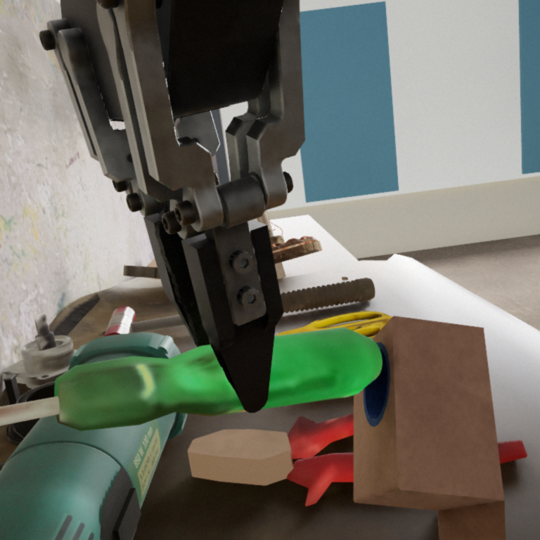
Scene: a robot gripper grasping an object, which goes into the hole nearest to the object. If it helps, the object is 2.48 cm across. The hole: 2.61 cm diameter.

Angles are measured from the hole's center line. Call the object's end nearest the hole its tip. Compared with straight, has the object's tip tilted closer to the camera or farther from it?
Farther from the camera.

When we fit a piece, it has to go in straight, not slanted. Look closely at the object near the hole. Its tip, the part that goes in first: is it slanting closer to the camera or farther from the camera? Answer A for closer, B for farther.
B

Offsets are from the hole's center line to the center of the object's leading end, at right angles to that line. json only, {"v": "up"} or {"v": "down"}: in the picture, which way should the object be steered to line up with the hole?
{"v": "down"}

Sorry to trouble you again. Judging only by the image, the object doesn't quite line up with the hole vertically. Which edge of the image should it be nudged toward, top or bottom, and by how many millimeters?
Bottom, 9.0 mm

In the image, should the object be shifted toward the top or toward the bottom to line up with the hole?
Toward the bottom

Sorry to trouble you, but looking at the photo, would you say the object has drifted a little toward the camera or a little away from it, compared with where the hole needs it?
toward

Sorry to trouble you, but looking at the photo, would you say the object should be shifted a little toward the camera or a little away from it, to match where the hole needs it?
away

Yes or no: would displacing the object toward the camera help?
No

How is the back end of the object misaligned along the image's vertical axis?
Tilted down

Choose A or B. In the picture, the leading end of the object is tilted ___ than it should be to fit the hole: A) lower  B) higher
B
